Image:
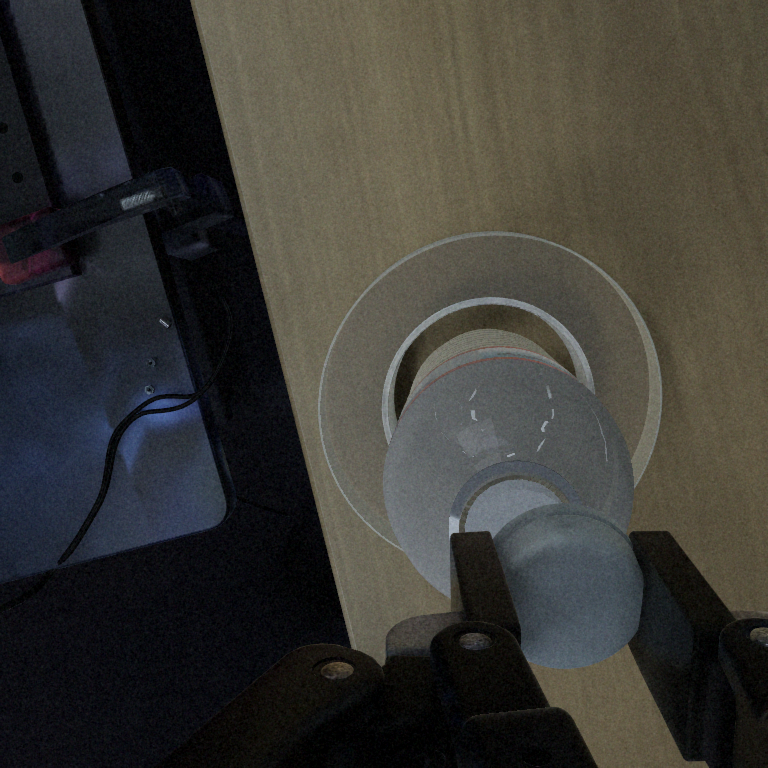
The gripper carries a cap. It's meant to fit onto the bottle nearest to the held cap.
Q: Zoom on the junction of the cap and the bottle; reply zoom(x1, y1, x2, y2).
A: zoom(440, 400, 700, 660)
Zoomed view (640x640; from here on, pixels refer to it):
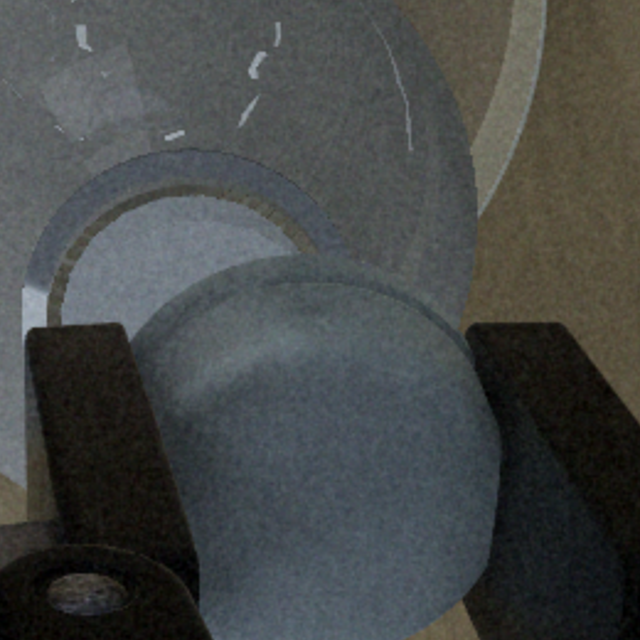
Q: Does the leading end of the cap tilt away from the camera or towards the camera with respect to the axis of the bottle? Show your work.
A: If it were straight, the cap would be seen about 19° from end-on
It's seen about 34° from end-on
Its tail end leans 34 - 19 = 15° away from the camera, so its leading end points towards the camera
Final answer: Towards
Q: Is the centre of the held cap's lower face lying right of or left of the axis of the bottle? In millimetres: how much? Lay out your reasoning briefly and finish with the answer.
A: Leading end at [291, 420], bottle at [199, 354]
Gap along the axis ≈ 15.9 mm
Pushed straight on, it lands at [269, 356]
Its miss has a component of 67.4 px right
Scale that way ≈ 12.39 px/mm
Offset = 67.4 / 12.39 = 5.4 mm
Final answer: Right, 5.4 mm
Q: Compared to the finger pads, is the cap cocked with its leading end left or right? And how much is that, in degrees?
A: 0 deg
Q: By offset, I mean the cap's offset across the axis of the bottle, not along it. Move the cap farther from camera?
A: No
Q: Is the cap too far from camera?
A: Yes
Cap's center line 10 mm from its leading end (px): [316, 498]
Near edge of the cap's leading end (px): [246, 259]
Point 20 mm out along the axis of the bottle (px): [218, 436]
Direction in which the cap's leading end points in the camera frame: [0.00, -0.36, 0.93]
